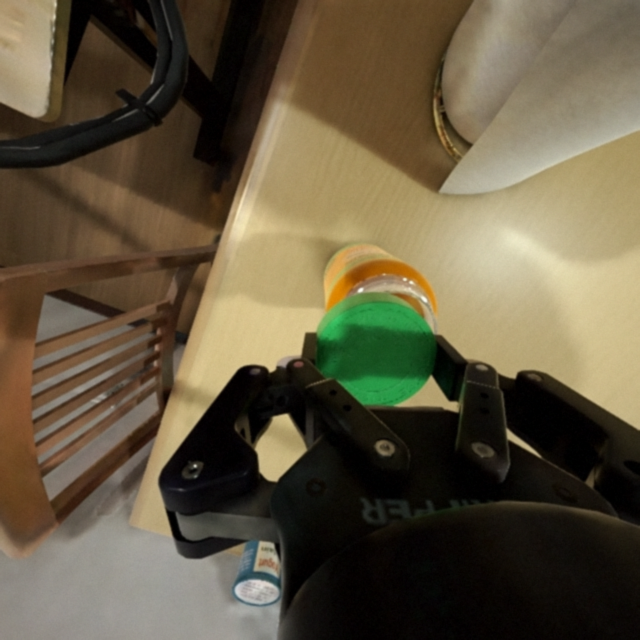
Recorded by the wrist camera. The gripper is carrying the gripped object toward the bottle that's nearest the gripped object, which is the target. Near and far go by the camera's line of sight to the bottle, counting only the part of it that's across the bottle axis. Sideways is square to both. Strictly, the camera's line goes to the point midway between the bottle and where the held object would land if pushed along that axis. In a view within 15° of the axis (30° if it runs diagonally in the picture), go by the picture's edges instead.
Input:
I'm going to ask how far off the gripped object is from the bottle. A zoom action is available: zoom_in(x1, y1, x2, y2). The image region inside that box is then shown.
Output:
zoom_in(210, 190, 480, 460)
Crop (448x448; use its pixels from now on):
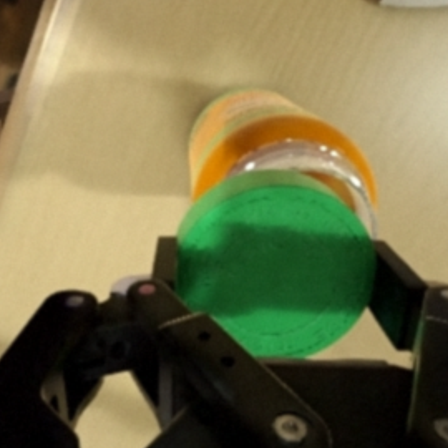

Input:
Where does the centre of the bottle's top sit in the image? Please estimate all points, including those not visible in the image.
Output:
(301, 240)

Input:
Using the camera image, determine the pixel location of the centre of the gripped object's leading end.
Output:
(264, 258)

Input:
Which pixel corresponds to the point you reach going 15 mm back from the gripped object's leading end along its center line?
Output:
(272, 278)

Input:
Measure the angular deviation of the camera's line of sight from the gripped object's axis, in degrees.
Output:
29°

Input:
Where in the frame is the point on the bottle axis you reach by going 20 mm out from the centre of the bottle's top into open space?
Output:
(315, 262)

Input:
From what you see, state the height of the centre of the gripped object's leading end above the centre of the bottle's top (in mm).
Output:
14.5 mm

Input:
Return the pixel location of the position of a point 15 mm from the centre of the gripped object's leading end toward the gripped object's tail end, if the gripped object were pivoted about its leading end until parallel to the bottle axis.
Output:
(272, 278)

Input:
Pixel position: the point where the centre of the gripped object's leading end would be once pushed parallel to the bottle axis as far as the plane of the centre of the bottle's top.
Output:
(258, 243)

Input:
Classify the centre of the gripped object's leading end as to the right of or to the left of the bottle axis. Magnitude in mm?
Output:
left, 16.0 mm

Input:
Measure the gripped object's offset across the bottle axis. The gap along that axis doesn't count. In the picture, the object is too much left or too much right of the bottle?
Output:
Too much left

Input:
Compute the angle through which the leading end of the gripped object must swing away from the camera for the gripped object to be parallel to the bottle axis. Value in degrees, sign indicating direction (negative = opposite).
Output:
1

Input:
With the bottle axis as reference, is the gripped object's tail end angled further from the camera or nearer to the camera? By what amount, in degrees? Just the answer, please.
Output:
further, 1°
